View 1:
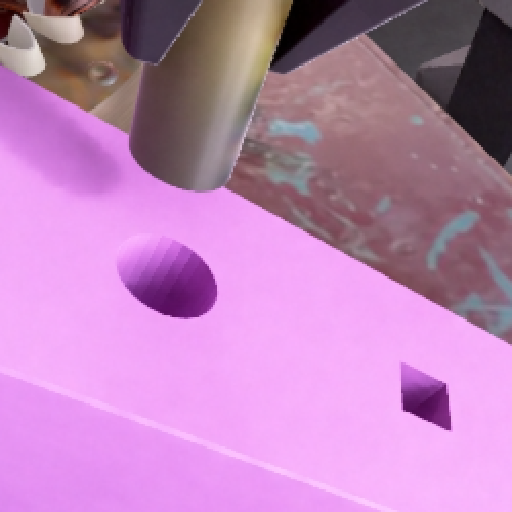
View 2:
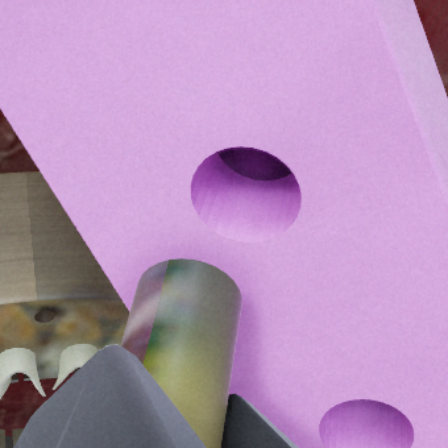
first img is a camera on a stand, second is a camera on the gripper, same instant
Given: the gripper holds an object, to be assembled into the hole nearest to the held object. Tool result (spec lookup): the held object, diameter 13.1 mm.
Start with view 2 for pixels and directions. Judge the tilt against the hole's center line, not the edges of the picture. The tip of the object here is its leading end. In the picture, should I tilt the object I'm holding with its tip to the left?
No

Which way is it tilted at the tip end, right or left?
left

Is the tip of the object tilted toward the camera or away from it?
toward

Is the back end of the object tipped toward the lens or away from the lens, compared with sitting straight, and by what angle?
Away from the lens, 8°

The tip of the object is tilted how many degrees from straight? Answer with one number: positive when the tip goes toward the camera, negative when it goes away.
+8°

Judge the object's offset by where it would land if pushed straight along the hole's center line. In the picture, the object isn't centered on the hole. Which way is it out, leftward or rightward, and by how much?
Leftward, 3.1 mm

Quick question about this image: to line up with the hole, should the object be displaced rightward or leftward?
It should be displaced rightward.

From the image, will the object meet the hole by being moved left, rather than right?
No

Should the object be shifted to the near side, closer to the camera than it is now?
Yes

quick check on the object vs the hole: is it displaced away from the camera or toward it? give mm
away from the camera, 8.6 mm
